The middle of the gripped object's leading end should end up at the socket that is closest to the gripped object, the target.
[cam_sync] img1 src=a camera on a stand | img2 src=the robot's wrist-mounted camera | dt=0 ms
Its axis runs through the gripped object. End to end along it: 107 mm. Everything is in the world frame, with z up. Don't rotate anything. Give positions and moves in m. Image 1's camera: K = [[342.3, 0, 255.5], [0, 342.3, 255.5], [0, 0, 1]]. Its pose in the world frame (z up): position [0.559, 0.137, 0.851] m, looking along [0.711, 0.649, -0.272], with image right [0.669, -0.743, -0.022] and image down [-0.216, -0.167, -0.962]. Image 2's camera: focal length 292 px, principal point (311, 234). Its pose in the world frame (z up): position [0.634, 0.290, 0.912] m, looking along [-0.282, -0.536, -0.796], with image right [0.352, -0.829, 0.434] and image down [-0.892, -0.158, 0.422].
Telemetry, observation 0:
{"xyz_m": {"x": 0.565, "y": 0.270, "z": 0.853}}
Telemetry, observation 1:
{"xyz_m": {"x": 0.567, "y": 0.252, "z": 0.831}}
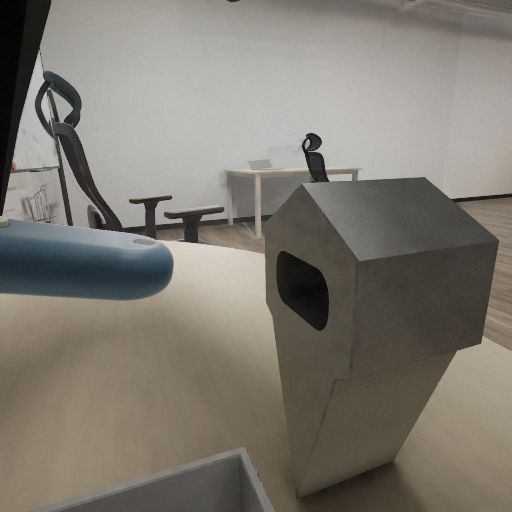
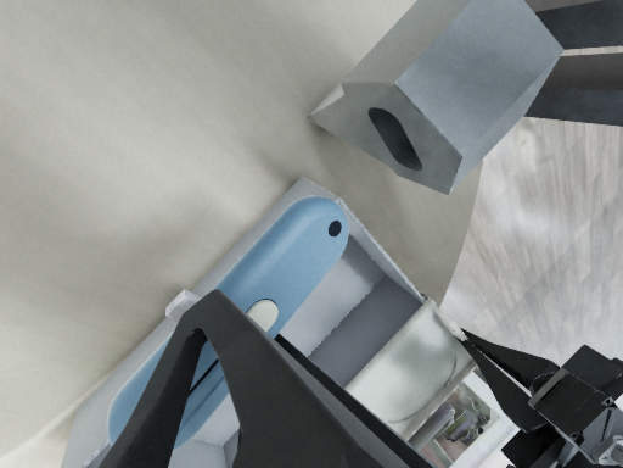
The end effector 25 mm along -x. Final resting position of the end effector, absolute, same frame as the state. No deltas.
{"x": 0.542, "y": 0.252, "z": 0.831}
